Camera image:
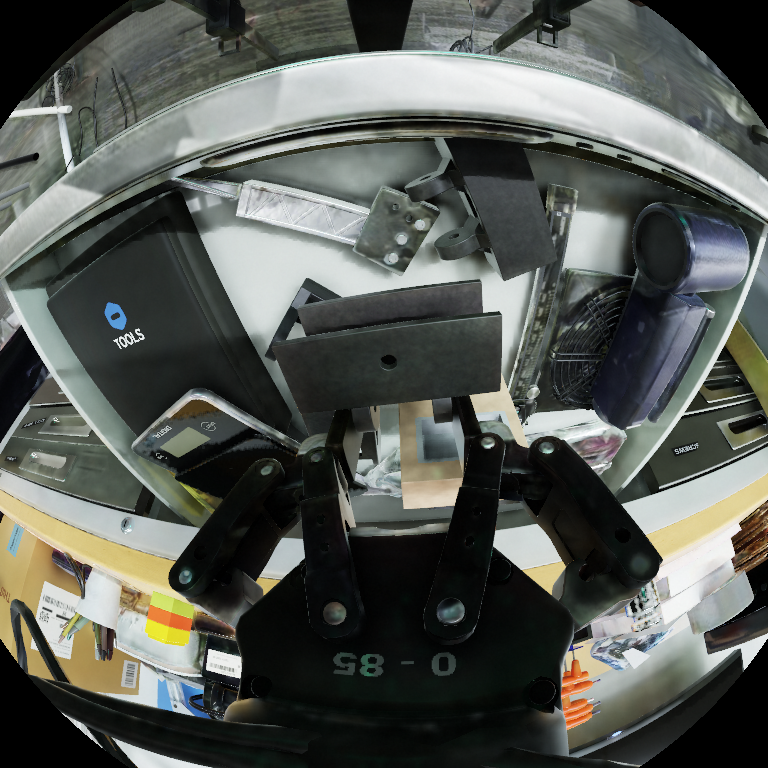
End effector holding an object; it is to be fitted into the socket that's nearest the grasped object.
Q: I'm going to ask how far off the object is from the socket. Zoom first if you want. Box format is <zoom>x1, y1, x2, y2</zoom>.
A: <zoom>240, 190, 620, 570</zoom>
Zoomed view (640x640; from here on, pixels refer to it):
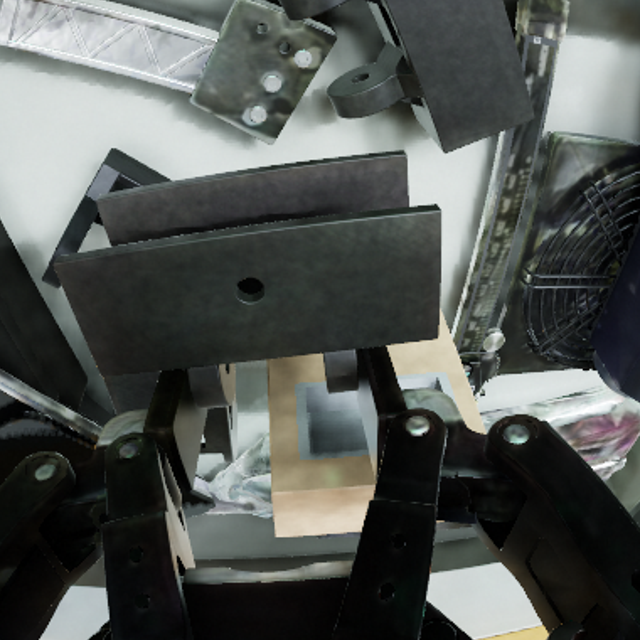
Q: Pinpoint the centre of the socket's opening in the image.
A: [379, 413]
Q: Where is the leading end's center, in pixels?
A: [280, 388]
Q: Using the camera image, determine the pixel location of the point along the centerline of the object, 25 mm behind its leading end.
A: [266, 316]
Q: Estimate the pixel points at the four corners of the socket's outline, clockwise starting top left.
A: [304, 387], [438, 376], [458, 440], [310, 454]
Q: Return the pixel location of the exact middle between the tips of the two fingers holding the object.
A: [277, 356]
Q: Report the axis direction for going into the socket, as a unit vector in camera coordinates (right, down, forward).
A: [0.10, 0.73, 0.67]
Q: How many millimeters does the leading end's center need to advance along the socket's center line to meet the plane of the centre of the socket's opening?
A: 18 mm
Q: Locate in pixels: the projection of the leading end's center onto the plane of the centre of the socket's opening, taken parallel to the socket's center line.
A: [283, 428]
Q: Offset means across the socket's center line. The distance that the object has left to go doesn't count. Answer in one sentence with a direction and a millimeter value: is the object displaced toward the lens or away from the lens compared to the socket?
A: It is displaced 7 mm toward the lens.
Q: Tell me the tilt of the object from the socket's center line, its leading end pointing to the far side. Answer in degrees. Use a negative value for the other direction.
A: -3.3
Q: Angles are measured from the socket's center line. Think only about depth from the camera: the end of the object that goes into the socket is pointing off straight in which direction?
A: Toward the camera
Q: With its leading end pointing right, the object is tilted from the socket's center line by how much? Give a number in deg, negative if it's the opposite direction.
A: +5.4
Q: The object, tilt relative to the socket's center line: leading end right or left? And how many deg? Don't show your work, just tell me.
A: right, 5.4 degrees
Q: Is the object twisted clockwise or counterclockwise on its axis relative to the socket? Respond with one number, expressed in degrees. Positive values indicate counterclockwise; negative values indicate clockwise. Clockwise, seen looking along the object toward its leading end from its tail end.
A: -1.4
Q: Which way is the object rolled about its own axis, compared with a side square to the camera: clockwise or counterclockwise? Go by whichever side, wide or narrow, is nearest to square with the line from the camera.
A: clockwise
